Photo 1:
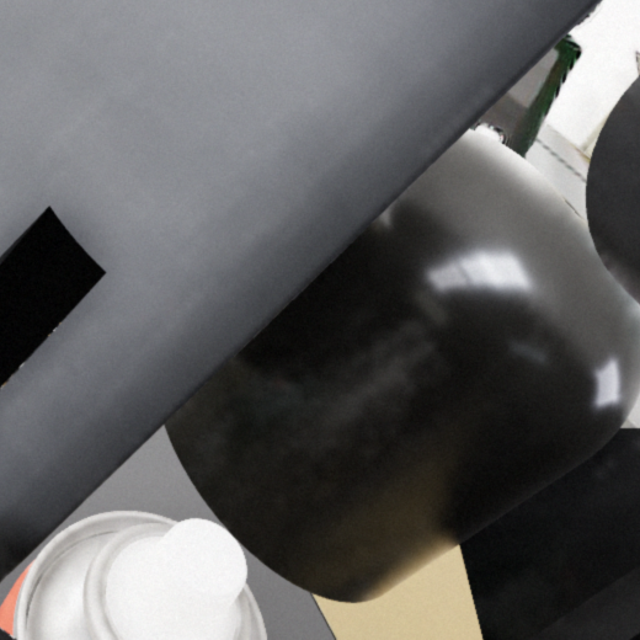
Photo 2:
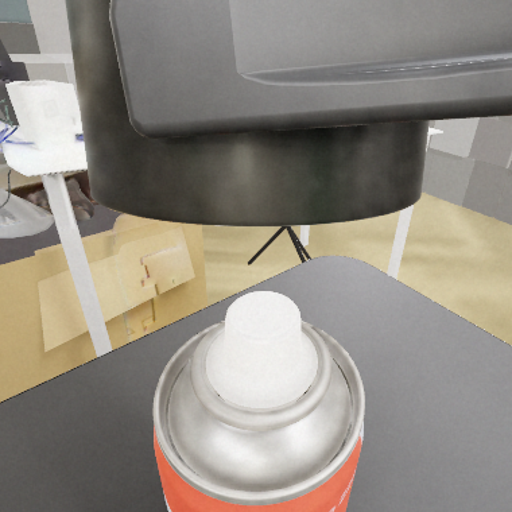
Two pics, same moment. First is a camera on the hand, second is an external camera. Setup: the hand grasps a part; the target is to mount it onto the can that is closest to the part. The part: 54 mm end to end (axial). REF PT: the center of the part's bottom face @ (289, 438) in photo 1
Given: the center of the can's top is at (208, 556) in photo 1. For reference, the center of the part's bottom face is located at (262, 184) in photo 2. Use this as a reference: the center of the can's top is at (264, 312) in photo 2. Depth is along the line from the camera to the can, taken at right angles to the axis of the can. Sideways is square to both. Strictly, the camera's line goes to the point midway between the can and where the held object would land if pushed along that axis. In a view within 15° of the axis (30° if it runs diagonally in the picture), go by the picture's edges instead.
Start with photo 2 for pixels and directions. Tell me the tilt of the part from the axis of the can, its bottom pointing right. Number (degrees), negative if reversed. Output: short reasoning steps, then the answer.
Bottom at (262, 184)
10 mm back along its center line: (262, 123)
If it were straight, that would be at (263, 125)
The difference has a component of 1.4 px left
At about 6.2 px/mm, that's 1.4 / 6.2 = 0.2 mm
Its top leans asin(0.2 / 10) = 1° that way, so its bottom points right
Final answer: 1
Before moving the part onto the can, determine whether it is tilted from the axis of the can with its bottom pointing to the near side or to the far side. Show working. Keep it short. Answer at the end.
If it were straight, the part would be seen about 68° from end-on
It's seen about 80° from end-on
Its top leans 80 - 68 = 12° to the far side, so its bottom points to the near side
Final answer: Near side
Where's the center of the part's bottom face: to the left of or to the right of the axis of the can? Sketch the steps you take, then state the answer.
Bottom at (262, 184), can at (264, 312)
Gap along the axis ≈ 30.2 mm
Pushed straight on, it lands at (260, 316)
Its miss has a component of 3.7 px left
Scale that way ≈ 4.7 px/mm
Offset = 3.7 / 4.7 = 0.8 mm
Final answer: Left
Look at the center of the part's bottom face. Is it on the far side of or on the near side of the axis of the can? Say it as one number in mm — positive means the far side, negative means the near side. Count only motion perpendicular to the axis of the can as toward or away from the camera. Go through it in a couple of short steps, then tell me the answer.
Photo 2: bottom at (262, 184), can at (264, 312)
Photo 1: bottom at (289, 438), can at (208, 556)
Let g be the gap along the axis, d the offset away from photo 2's camera, and s the offset to the right in photo 2
s ≈ -0.8 mm
In photo 2 it looks 21.6 mm out along the axis: 0.75 g + 0.67 d = 21.6
In photo 1 it looks -1.5 mm across the axis (right is positive): 0.93 d + 0.37 s = -1.5
Solving: g = 30.0 mm, d = -1.3 mm
Final answer: -1.3
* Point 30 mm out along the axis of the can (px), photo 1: (296, 446)
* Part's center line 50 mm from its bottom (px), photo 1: (550, 225)
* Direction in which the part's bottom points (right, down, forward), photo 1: [-0.67, 0.63, 0.38]
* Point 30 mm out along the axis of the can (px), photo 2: (267, 182)
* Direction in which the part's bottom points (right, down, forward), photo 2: [-0.02, 0.96, 0.29]
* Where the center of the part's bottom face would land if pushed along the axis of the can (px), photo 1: (202, 549)
